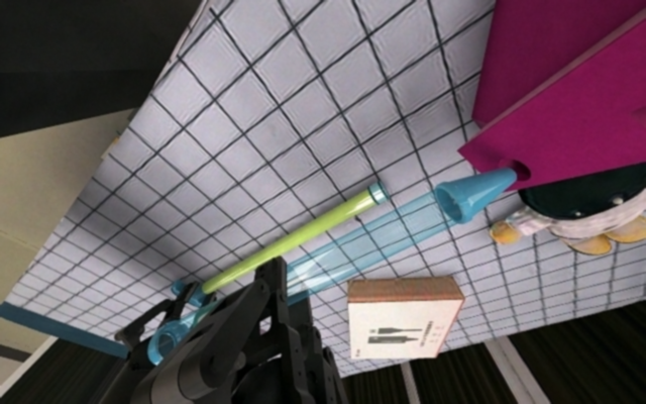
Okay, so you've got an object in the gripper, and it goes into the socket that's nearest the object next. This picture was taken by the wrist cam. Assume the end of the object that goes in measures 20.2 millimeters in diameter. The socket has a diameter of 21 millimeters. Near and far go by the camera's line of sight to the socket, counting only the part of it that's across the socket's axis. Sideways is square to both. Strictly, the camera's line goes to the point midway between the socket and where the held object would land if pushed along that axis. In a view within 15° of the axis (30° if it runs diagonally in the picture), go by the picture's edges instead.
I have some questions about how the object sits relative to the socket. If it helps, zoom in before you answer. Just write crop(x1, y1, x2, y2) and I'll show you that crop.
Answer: crop(450, 110, 590, 250)
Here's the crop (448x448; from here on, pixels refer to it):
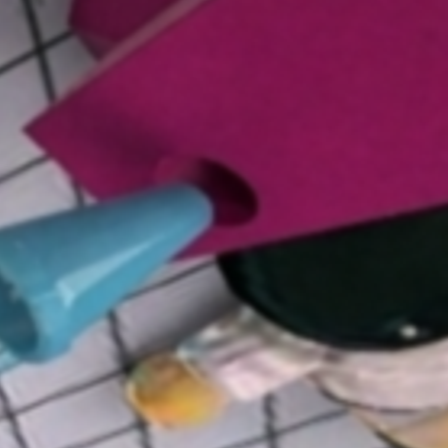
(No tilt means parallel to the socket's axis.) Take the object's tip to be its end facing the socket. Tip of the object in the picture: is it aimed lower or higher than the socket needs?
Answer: lower
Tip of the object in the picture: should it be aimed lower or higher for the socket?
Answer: higher
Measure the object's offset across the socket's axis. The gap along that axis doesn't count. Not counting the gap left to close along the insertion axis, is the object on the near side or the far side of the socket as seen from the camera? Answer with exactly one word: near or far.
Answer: near
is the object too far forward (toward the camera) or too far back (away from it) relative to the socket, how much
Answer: too far forward, 3.8 mm
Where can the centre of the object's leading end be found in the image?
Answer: (191, 203)
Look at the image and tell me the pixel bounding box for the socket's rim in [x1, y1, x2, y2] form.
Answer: [153, 155, 258, 227]
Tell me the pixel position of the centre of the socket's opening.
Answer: (203, 191)
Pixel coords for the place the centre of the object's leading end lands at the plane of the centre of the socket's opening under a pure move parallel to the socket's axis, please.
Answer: (214, 184)
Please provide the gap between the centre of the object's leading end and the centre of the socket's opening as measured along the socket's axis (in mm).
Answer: 6.3
